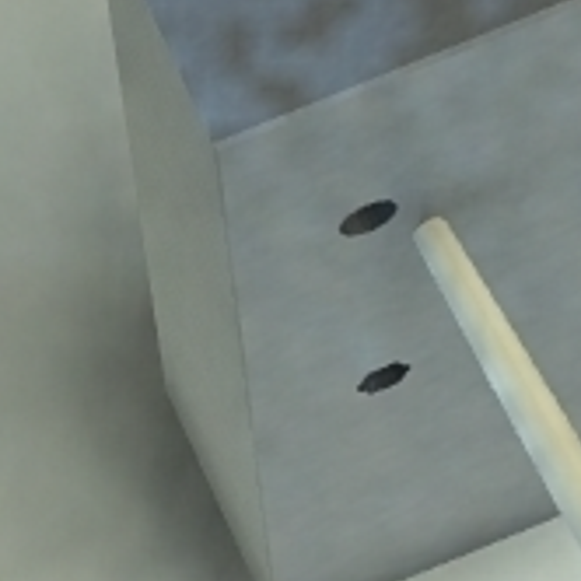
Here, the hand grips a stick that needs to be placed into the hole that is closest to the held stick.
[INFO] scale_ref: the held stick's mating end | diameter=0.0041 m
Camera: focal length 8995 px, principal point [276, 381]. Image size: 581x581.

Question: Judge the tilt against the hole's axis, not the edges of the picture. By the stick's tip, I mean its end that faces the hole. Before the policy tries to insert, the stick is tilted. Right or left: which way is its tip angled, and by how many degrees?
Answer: Left, 4 degrees

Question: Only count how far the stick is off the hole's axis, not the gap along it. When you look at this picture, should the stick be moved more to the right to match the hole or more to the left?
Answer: left

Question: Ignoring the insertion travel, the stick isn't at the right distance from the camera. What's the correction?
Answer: Bring it closer to the camera.

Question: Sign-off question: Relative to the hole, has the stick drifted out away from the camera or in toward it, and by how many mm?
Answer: Out away from the camera, 4.3 mm

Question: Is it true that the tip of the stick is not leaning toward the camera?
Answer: Yes

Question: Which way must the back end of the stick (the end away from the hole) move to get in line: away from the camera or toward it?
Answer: Away from the camera
